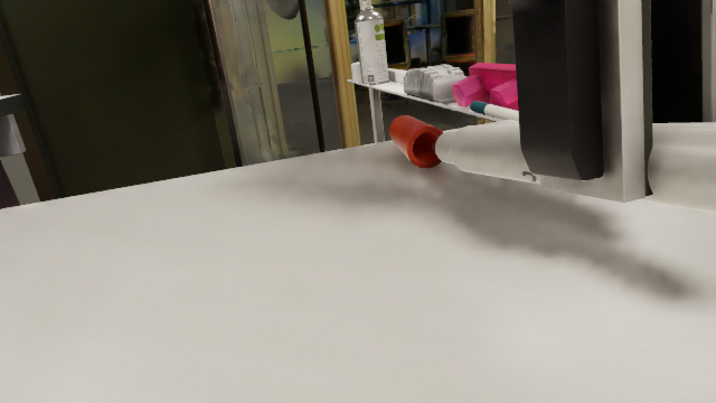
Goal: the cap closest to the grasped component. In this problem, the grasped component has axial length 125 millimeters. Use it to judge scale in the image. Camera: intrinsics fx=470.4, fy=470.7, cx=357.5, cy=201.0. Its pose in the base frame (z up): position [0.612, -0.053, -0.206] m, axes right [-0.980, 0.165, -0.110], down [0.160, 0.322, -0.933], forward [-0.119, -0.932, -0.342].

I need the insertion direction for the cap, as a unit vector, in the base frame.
[0.00, -1.00, 0.00]
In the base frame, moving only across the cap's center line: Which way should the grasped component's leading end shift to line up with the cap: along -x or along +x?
+x
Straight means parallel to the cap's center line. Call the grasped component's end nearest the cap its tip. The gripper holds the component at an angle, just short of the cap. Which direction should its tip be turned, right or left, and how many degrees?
Right, 9 degrees
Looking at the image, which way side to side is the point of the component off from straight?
Left
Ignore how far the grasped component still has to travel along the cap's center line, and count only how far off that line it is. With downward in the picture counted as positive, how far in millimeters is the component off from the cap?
-1.3 mm
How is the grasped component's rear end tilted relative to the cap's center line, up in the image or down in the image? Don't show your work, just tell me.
up
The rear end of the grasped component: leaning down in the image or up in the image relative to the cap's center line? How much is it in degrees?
10° up
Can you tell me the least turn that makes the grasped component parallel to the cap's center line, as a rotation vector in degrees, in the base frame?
[-9, 0, -10]
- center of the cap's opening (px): (428, 148)
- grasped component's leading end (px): (432, 146)
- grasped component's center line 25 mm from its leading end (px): (468, 148)
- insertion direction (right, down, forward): [-0.17, -0.33, 0.93]
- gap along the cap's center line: 2.8 mm
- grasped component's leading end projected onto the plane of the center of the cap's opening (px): (430, 144)
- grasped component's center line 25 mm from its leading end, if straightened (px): (457, 162)
